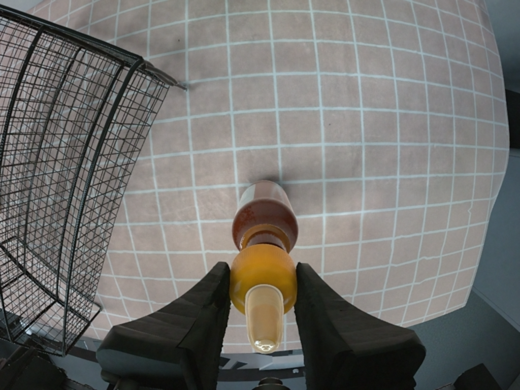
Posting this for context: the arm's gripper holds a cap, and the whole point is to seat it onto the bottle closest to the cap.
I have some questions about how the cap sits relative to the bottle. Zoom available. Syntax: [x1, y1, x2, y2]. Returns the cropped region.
[130, 180, 330, 380]
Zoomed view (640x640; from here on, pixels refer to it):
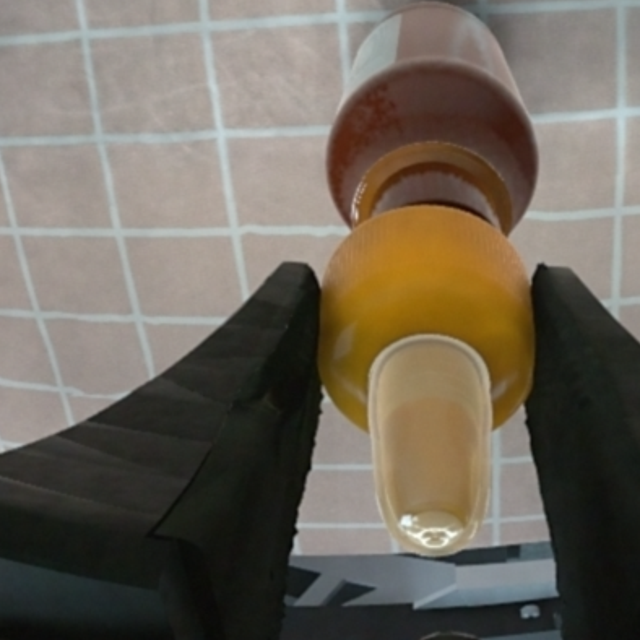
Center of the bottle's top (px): (435, 263)
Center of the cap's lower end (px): (425, 298)
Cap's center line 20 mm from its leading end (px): (425, 373)
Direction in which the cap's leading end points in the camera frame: [0.01, -0.21, 0.98]
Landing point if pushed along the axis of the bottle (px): (425, 249)
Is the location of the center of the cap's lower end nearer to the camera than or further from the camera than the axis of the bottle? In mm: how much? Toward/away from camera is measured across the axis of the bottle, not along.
2.8 mm nearer
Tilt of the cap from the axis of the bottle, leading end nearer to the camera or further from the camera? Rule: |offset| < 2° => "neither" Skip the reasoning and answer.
neither
